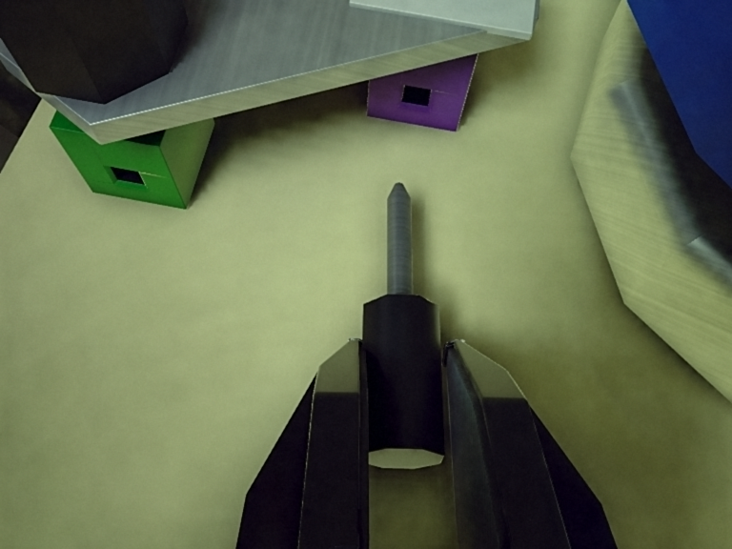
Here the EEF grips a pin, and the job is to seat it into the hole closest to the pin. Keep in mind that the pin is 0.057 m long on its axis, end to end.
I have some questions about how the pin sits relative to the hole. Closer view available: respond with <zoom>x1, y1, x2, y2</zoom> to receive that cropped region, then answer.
<zoom>210, 20, 560, 370</zoom>
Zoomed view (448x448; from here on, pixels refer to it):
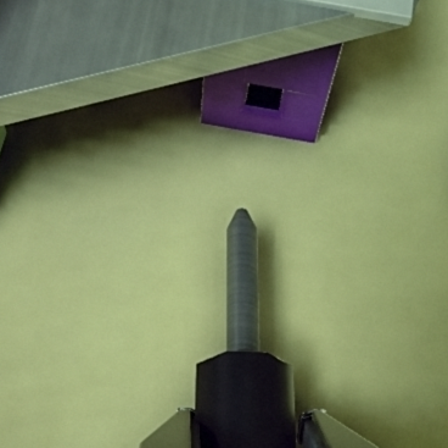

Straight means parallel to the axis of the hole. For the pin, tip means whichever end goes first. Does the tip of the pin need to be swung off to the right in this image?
Yes.

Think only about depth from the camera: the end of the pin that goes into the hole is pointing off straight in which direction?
Away from the camera

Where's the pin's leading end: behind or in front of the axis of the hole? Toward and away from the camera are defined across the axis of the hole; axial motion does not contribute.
in front
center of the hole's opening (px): (263, 99)
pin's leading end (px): (241, 210)
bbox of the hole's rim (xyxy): [245, 85, 282, 113]
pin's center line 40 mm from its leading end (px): (243, 440)
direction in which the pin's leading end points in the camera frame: [0.02, -0.88, 0.48]
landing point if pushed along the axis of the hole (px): (265, 90)
